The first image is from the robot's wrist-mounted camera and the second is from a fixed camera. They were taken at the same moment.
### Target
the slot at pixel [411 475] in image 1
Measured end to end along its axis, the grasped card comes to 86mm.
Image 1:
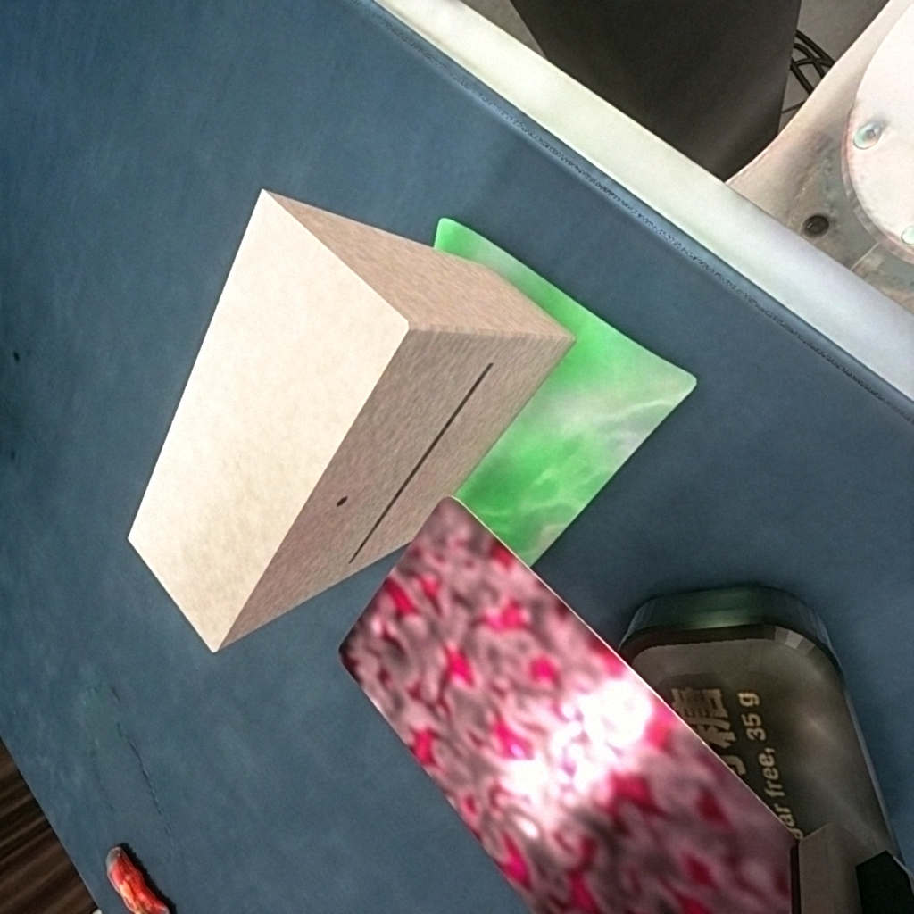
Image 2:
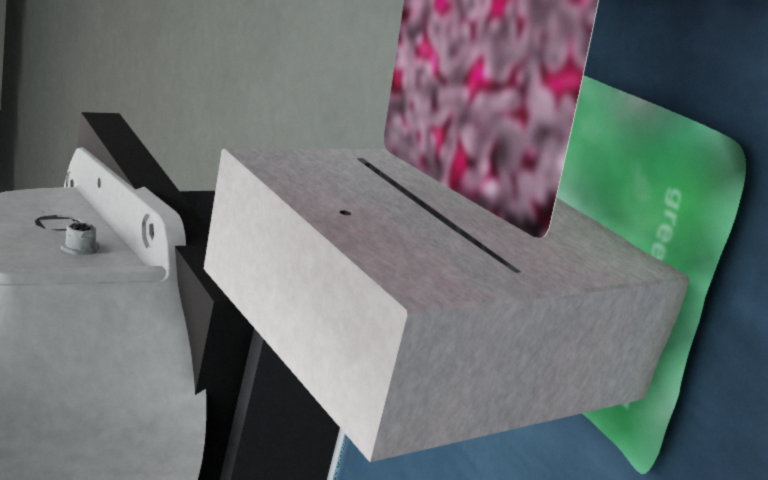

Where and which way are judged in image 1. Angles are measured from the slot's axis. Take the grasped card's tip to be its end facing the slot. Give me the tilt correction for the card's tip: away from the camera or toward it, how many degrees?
Toward the camera, 5°
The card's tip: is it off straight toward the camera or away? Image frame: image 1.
Away, by 5°.
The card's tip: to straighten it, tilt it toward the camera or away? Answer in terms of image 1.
Toward, by 5°.
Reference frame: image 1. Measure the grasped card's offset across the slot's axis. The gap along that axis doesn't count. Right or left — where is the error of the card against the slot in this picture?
Left
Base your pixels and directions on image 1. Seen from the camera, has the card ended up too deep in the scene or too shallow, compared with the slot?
Too deep
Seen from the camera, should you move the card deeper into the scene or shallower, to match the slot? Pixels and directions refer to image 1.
Shallower
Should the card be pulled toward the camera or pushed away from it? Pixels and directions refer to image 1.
pulled
